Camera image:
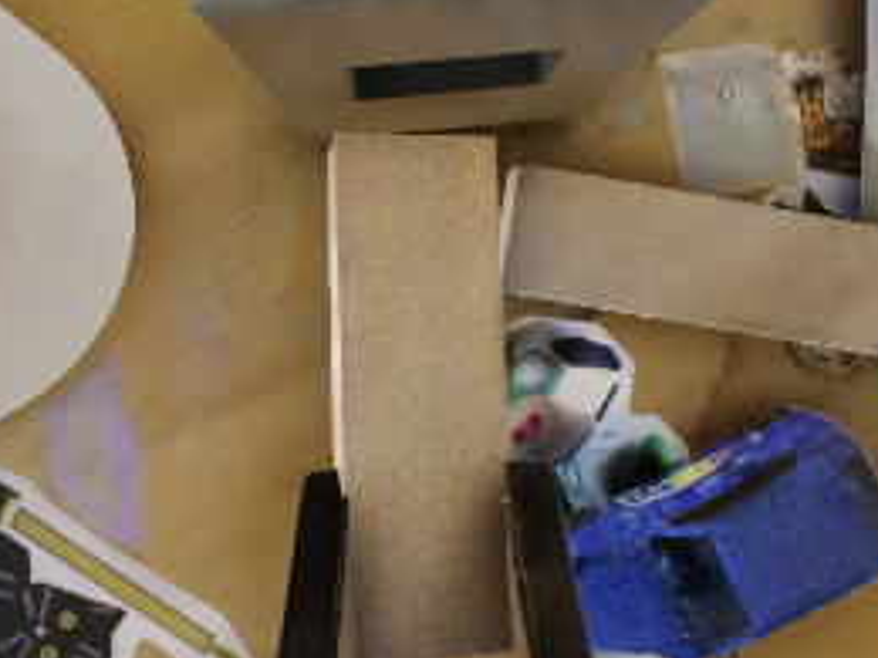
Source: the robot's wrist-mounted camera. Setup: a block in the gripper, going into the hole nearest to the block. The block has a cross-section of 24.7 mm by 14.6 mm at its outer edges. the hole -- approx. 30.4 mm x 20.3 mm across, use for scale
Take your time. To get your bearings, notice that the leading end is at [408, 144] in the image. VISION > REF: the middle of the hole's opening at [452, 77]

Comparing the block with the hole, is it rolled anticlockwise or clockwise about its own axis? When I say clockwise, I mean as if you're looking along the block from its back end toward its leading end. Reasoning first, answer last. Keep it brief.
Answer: Across its leading end, its midline runs from [330, 143] to [483, 145]
Matched to the hole, that would run from [330, 146] to [486, 142]
So it's rolled about 10° clockwise
=> Clockwise
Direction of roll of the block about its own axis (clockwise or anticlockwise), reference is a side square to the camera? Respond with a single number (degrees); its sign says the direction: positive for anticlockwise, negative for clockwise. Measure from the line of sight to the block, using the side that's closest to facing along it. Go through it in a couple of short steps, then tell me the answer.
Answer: Across its leading end, its midline runs from [330, 143] to [483, 145]
Square to the camera, that would run from [330, 146] to [486, 142]
So it's rolled about 10° clockwise
=> -10
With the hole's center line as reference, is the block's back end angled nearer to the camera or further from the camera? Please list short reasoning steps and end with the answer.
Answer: Leading end at [408, 144]
50 mm back along its center line: [418, 466]
If it were straight, that would be at [440, 459]
The difference has a component of 6.0 px nearer to the camera
At about 1.91 px/mm, that's 6.0 / 1.91 = 3.1 mm
Its back end leans asin(3.1 / 50) = 4° that way, so its leading end points further from the camera
=> Nearer
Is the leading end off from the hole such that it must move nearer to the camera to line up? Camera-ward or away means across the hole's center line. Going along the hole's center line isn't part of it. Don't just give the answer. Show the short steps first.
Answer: Leading end at [408, 144], hole at [452, 77]
Gap along the axis ≈ 8.1 mm
Pushed straight in, it lands at [403, 94]
Its miss has a component of 12.0 px further from the camera
Scale that way ≈ 1.53 px/mm
Offset = 12.0 / 1.53 = 7.8 mm
=> Yes
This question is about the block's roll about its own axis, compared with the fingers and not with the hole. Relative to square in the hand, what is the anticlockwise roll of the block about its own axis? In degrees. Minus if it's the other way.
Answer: -12
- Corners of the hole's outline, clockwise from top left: [343, 68], [568, 48], [541, 84], [355, 101]
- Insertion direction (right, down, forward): [-0.10, -0.99, 0.03]
